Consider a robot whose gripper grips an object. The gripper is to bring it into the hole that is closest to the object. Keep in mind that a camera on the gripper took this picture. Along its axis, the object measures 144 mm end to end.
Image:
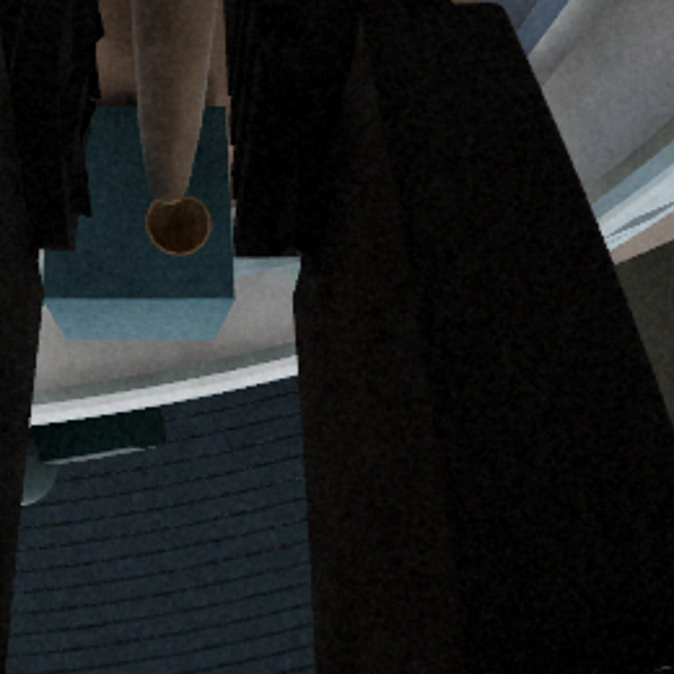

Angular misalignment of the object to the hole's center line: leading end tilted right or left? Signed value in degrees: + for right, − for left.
1
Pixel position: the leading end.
(167,185)
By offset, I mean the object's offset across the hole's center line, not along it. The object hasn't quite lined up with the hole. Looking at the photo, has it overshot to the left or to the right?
It has overshot to the left.
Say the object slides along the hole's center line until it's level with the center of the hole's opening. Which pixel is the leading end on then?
(166,204)
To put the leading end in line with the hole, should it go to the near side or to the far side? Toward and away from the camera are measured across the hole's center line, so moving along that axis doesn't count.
near side
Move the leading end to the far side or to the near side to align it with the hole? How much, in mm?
2.9 mm to the near side
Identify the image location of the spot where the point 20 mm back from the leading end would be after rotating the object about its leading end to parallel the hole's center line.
(170,135)
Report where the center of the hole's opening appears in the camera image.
(177,223)
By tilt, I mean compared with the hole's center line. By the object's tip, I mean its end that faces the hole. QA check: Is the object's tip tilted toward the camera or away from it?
The tip is tilted 5° toward the camera.
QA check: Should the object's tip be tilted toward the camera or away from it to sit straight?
The tip should be tilted 5° away from the camera.
